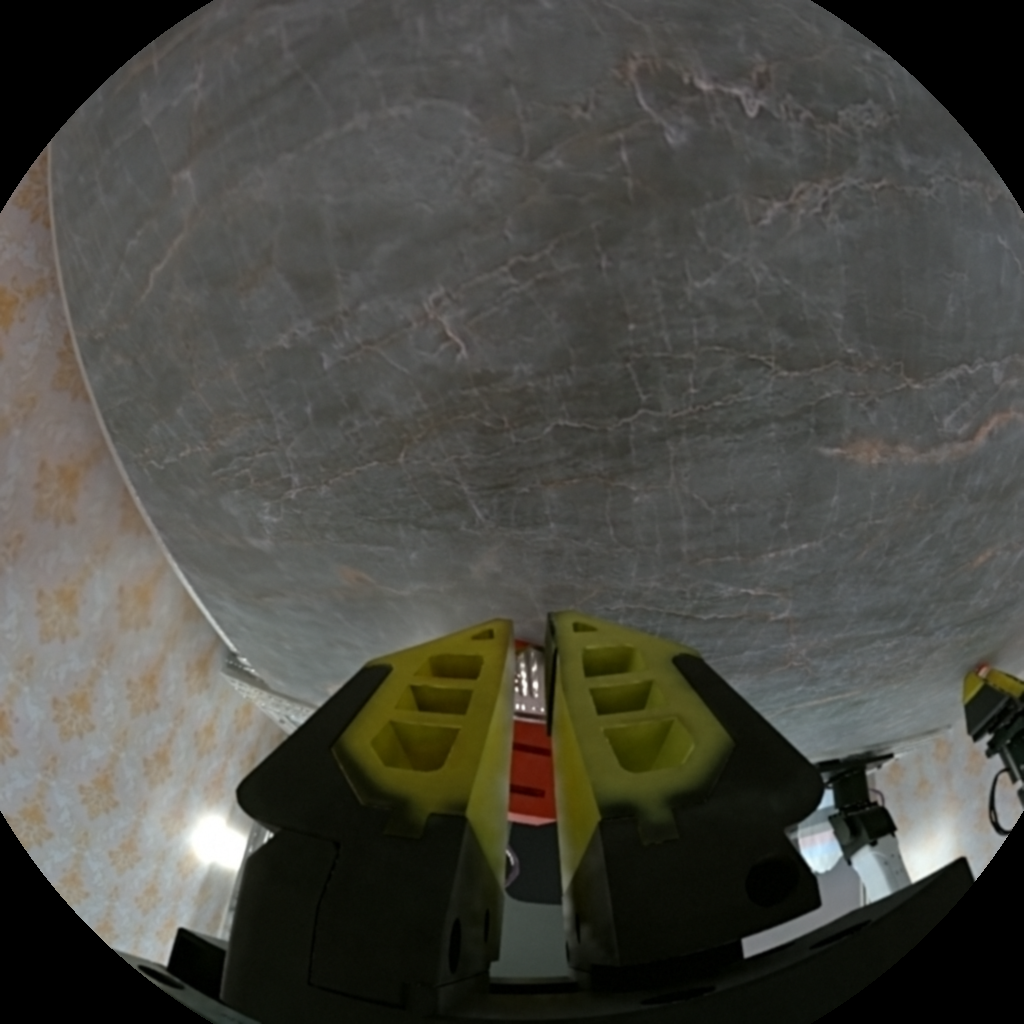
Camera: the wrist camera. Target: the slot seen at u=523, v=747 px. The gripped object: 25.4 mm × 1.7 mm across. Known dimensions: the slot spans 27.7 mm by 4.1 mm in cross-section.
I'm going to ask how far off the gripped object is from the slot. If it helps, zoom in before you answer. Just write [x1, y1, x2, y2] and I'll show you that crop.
[380, 620, 640, 880]
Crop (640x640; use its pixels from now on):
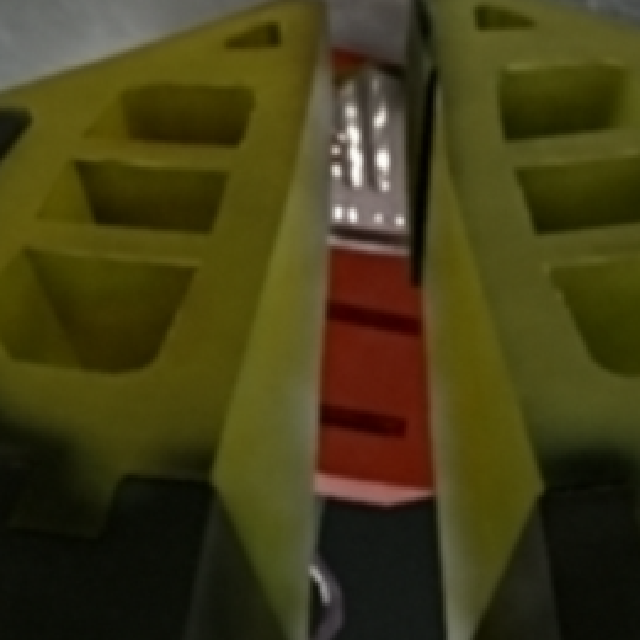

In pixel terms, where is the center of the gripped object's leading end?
(379, 245)

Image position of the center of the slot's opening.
(352, 314)

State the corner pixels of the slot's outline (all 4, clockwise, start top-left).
(283, 289), (422, 318), (419, 337), (279, 308)

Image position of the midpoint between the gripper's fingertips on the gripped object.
(369, 25)

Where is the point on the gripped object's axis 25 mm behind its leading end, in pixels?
(375, 174)

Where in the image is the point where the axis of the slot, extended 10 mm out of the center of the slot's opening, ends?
(364, 302)

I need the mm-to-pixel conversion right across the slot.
5.1

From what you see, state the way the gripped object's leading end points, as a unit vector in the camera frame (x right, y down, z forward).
[0.06, 0.76, 0.65]

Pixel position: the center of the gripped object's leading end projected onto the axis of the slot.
(444, 220)

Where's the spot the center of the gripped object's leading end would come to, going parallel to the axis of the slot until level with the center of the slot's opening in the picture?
(301, 333)

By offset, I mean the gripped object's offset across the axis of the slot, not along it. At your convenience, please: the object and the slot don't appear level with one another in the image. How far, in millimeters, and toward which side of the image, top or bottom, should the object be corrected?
Toward the top, 4.3 mm

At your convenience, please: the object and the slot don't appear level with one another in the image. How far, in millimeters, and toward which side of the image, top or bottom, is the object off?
Toward the bottom, 4.3 mm

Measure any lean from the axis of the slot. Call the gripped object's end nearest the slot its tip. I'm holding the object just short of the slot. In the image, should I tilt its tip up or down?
Up

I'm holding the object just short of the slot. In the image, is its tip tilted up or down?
Down

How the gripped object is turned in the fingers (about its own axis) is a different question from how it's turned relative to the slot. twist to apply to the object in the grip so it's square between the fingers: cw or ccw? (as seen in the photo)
ccw

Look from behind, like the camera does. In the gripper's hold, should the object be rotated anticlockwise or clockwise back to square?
It should be rotated anticlockwise by 10 degrees.

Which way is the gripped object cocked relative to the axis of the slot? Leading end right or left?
Right

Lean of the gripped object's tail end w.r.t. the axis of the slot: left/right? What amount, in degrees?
15° left
